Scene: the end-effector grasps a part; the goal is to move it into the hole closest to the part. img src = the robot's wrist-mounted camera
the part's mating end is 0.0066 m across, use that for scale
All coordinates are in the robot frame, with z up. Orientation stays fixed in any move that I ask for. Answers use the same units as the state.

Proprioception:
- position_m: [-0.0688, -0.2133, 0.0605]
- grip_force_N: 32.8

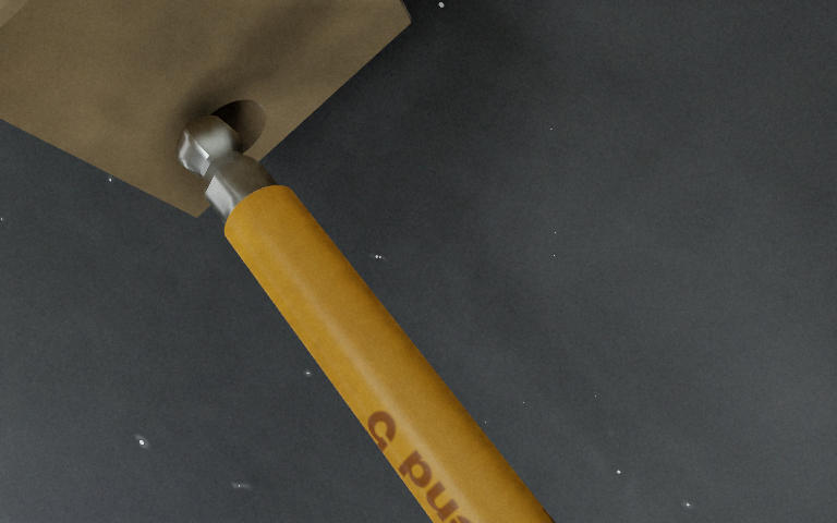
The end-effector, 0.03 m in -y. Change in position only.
[0.0000, -0.0300, 0.0000]
